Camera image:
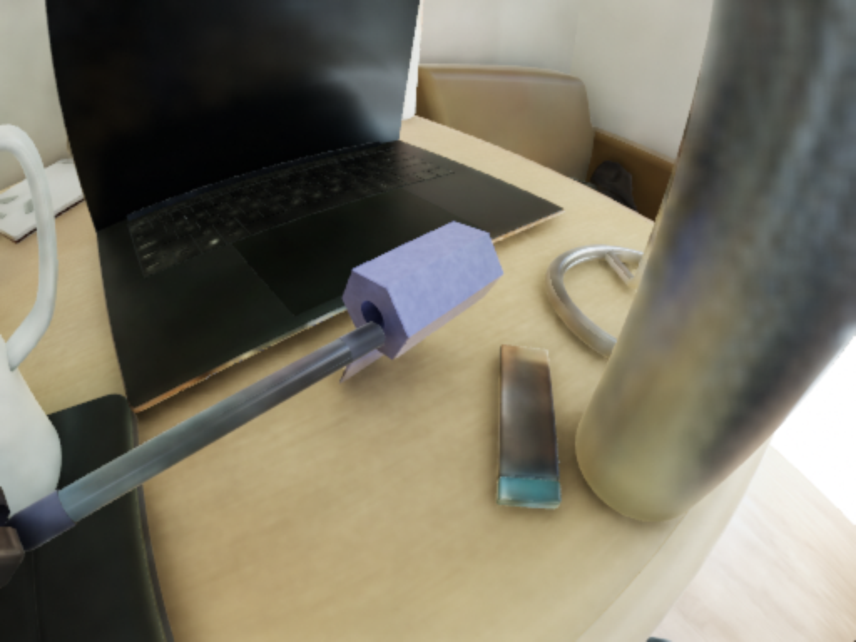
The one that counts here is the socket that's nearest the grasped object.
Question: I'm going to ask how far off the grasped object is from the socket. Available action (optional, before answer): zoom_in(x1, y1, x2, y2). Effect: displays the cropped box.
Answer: zoom_in(260, 260, 430, 430)
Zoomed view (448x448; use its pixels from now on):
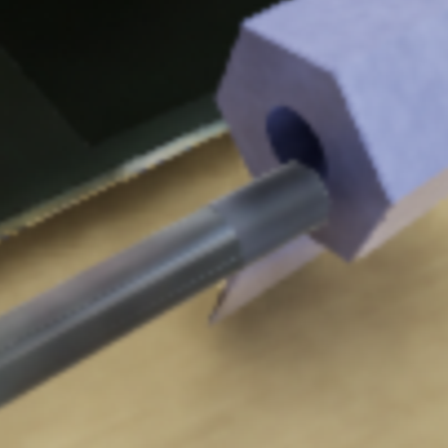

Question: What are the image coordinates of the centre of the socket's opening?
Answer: (295, 147)

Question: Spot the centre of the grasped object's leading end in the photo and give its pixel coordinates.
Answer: (310, 190)

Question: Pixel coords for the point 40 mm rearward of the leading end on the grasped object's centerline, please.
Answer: (48, 335)

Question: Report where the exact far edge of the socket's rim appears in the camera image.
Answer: (277, 159)

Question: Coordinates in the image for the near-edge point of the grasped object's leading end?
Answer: (328, 180)

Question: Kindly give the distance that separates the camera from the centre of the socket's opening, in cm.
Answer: 14.4 cm

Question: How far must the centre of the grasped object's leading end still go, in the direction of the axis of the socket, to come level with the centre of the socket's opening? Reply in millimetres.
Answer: 2.4 mm

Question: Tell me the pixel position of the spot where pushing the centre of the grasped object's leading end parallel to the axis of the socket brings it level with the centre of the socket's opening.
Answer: (324, 182)

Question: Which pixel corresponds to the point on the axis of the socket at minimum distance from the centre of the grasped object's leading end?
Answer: (281, 155)

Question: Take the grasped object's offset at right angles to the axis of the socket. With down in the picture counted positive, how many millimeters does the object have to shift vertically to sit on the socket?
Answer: -5.8 mm

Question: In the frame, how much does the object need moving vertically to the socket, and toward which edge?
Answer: 5.8 mm, toward the top edge

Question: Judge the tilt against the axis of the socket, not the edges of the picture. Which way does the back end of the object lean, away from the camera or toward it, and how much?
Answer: Toward the camera, 5 degrees.

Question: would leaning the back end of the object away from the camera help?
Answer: yes
